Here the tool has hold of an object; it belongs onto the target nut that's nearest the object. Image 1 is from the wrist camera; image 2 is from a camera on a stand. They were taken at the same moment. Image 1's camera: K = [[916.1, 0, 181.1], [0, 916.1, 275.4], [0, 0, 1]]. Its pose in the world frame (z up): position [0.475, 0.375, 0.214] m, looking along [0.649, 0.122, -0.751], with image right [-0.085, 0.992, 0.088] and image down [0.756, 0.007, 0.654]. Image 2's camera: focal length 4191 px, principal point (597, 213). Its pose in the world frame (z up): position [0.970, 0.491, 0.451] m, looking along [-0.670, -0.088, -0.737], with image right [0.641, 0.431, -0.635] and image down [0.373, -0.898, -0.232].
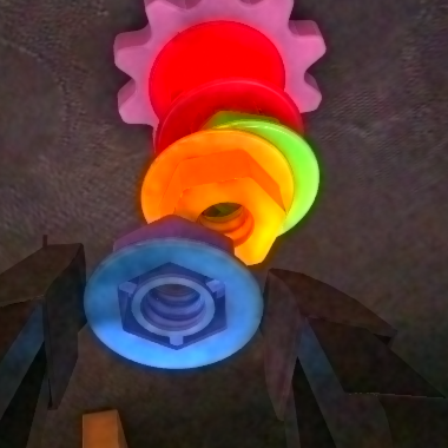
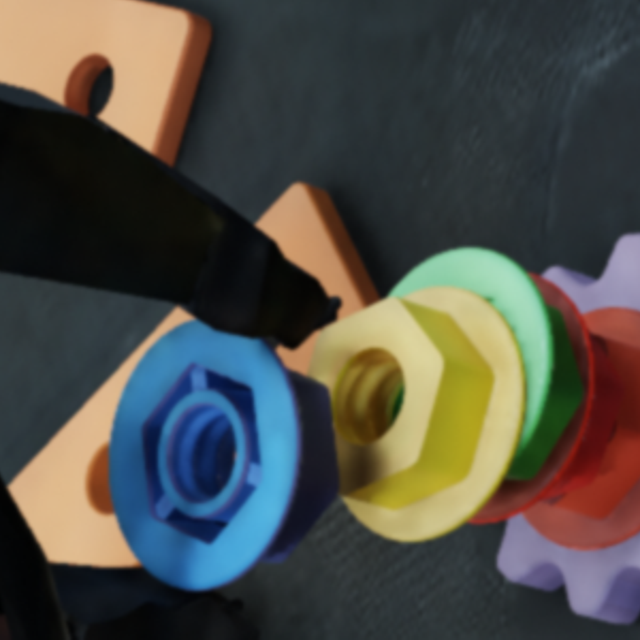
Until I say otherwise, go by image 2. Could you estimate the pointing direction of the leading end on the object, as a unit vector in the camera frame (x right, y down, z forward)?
[0.66, 0.12, 0.74]
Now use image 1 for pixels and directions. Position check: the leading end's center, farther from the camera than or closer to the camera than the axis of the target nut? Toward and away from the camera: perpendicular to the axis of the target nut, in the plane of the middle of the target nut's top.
closer
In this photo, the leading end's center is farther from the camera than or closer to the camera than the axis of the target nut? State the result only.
closer
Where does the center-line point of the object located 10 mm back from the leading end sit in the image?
(173, 300)
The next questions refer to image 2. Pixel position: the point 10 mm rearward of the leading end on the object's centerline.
(213, 454)
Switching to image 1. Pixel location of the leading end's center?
(175, 266)
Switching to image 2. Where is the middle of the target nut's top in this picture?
(367, 395)
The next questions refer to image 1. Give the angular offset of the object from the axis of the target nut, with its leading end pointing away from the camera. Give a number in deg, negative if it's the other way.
0
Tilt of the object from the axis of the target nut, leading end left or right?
right
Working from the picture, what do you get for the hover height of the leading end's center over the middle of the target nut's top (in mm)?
12 mm
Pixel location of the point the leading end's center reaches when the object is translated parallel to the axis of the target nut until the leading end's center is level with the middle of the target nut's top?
(170, 229)
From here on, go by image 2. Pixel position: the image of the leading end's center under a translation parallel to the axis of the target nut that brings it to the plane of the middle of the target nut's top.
(333, 477)
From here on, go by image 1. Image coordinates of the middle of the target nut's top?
(224, 227)
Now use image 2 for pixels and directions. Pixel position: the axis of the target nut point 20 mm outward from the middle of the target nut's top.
(260, 364)
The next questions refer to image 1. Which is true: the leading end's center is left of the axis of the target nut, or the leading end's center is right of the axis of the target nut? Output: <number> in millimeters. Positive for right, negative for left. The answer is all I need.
-11
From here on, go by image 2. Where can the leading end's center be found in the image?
(270, 460)
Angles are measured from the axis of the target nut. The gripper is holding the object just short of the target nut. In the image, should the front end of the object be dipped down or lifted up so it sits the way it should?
down
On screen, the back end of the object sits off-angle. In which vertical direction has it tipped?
Down
